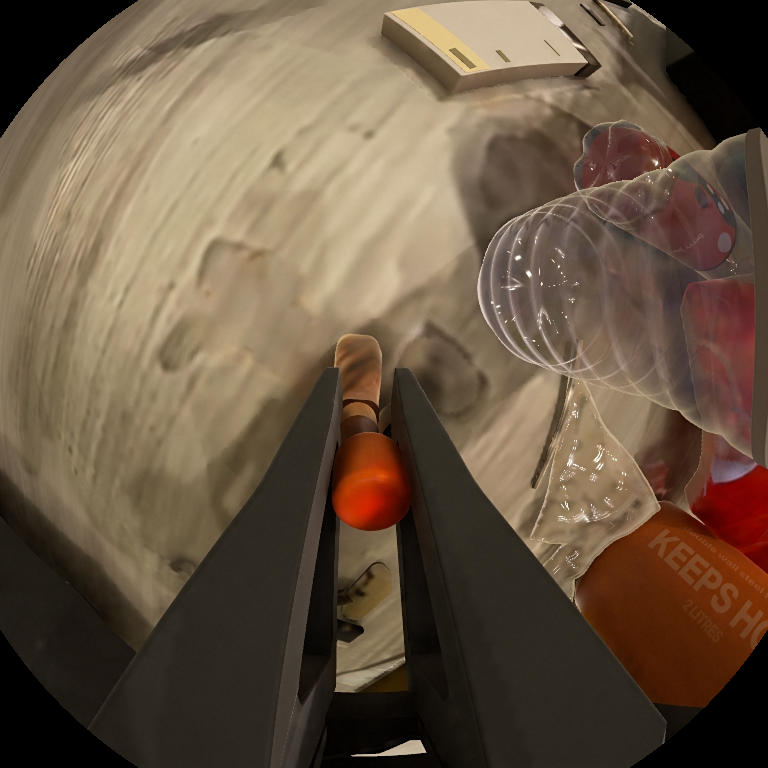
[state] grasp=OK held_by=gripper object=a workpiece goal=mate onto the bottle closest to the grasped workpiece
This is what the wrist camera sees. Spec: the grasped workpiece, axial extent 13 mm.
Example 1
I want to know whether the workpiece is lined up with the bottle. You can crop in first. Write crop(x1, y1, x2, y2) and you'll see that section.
crop(280, 380, 450, 550)
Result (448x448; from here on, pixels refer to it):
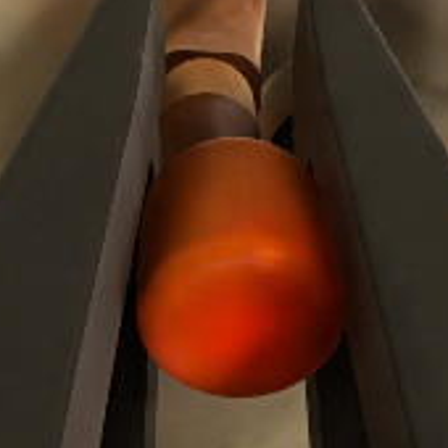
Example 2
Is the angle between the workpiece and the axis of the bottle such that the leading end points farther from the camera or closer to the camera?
closer
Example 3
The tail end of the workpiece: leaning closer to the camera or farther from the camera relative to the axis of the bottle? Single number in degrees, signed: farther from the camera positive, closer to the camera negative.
+2
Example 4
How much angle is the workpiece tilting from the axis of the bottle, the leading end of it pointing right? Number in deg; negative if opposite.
+1
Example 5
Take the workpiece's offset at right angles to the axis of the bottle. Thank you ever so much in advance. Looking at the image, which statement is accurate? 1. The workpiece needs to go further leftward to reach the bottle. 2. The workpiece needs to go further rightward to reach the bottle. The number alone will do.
1
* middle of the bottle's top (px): (206, 144)
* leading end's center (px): (234, 212)
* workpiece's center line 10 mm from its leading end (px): (240, 296)
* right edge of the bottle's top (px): (262, 140)
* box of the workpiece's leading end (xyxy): [143, 130, 323, 285]
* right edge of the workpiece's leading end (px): (324, 204)
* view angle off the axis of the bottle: 23 degrees
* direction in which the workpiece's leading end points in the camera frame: [-0.08, -0.28, 0.96]
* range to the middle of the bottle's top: 6.9 cm
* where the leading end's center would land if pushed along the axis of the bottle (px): (225, 142)
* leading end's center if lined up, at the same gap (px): (210, 214)
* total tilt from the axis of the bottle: 3 degrees
